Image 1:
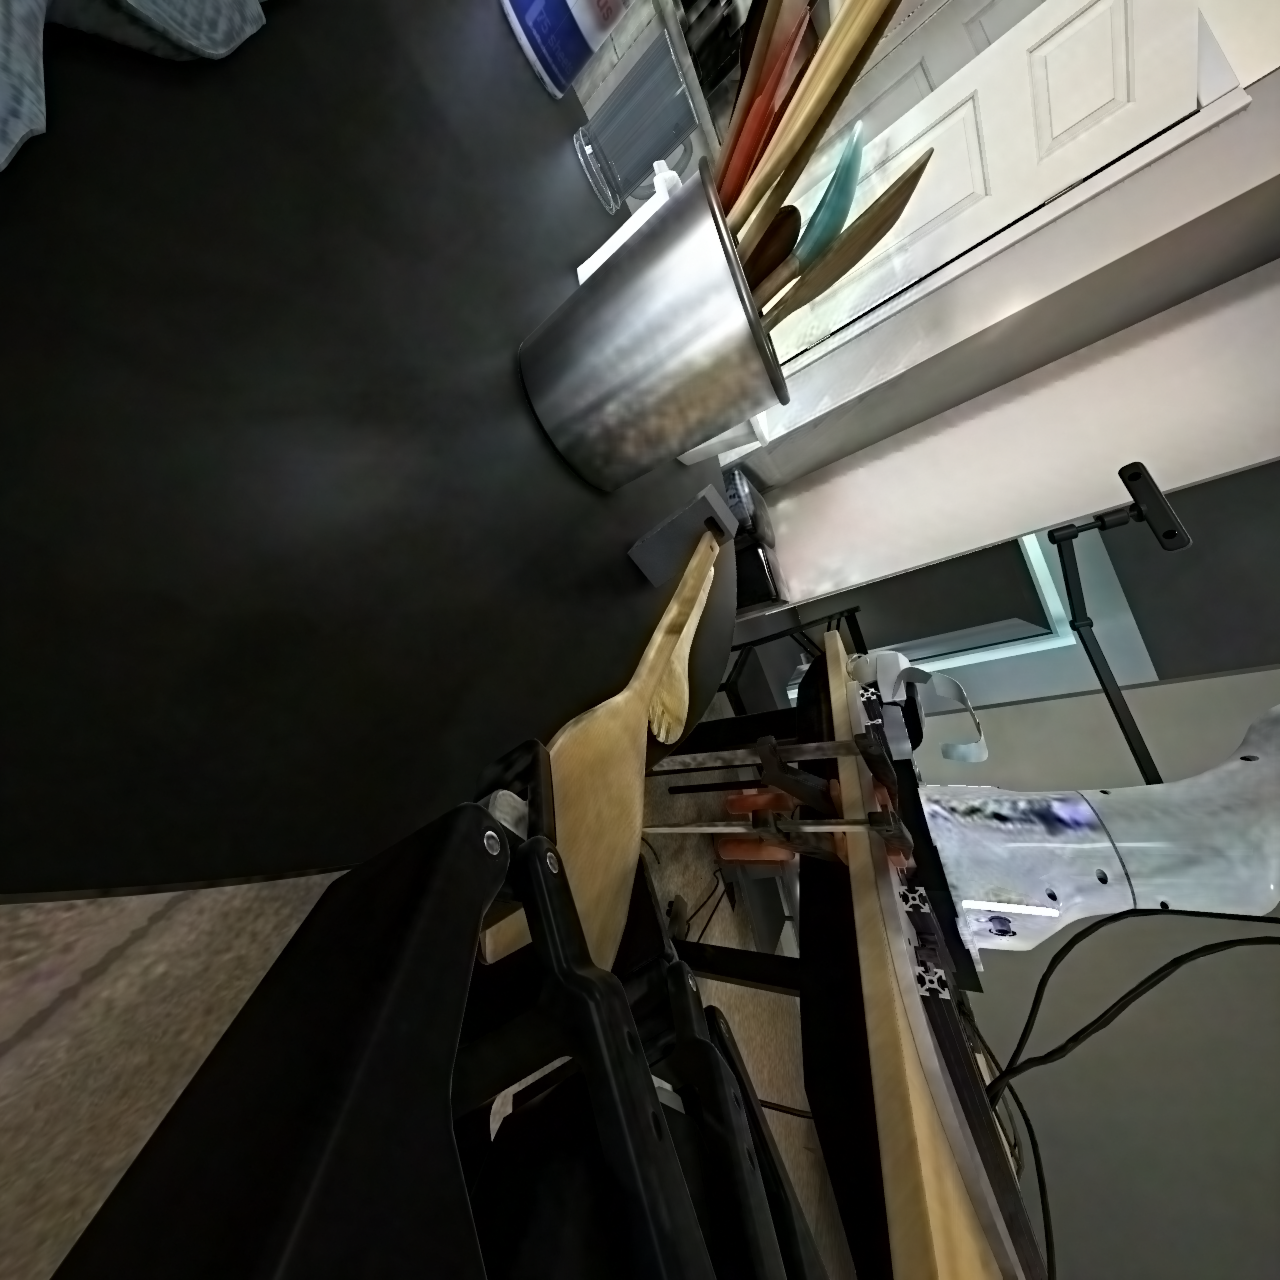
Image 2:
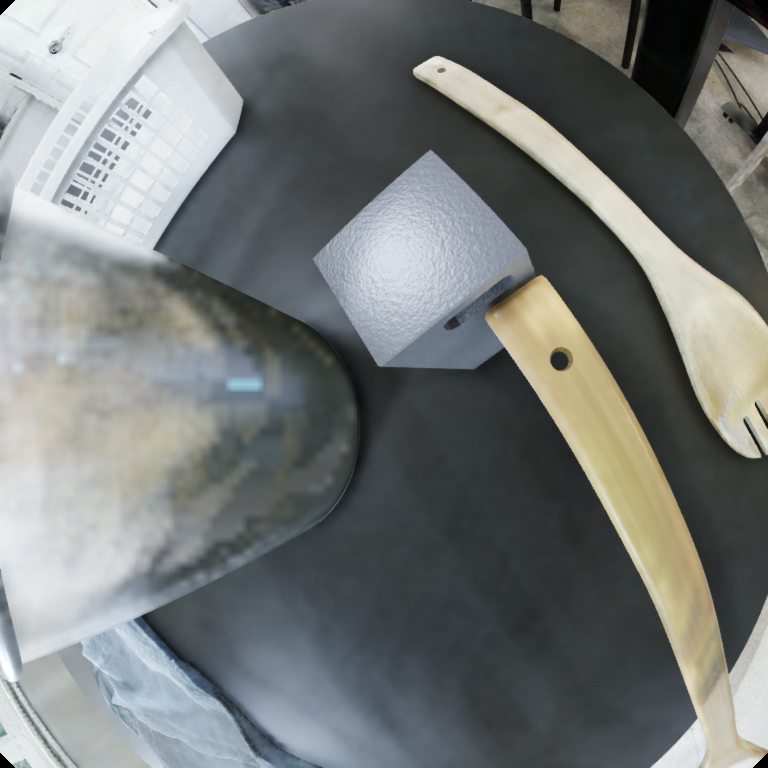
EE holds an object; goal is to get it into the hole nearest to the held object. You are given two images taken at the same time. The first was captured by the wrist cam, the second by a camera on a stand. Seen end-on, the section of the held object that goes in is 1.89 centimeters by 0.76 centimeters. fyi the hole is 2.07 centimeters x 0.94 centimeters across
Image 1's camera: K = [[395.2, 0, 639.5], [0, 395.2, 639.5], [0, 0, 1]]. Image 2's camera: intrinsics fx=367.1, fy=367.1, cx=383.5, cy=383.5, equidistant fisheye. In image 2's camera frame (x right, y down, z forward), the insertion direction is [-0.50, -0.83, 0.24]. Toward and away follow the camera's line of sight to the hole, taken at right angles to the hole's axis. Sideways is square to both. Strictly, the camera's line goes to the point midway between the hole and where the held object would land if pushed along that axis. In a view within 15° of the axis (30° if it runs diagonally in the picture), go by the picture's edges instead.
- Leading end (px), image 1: (711, 541)
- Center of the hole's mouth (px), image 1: (714, 528)
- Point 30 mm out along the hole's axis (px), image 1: (708, 541)
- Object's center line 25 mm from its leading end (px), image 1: (706, 552)
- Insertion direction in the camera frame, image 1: [0.30, -0.56, 0.77]
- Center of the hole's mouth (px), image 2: (479, 303)
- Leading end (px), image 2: (512, 294)
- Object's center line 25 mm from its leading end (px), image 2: (570, 377)
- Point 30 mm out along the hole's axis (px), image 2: (553, 411)
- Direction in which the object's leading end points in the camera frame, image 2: [-0.50, -0.83, 0.23]
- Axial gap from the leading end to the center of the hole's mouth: 1.1 mm
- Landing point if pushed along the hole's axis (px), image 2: (509, 291)
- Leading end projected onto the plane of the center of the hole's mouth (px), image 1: (712, 540)
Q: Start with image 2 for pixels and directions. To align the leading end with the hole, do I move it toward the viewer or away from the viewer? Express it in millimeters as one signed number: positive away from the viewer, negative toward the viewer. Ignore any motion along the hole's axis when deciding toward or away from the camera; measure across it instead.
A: -7.2
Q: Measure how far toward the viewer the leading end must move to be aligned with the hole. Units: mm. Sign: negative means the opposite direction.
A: 7.2
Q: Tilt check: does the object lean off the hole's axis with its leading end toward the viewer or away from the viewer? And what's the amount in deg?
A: 0 degrees
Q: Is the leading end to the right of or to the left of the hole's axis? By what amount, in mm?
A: Right, 7.8 mm
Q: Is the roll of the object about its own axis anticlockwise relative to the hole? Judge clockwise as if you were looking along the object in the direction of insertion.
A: No
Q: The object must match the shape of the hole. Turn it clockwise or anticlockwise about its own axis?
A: Anticlockwise
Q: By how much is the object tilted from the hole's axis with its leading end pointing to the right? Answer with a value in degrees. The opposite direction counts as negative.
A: 0
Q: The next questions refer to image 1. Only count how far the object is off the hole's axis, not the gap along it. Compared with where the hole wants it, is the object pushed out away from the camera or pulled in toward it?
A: Pushed out
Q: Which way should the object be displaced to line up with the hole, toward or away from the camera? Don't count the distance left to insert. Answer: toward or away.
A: toward
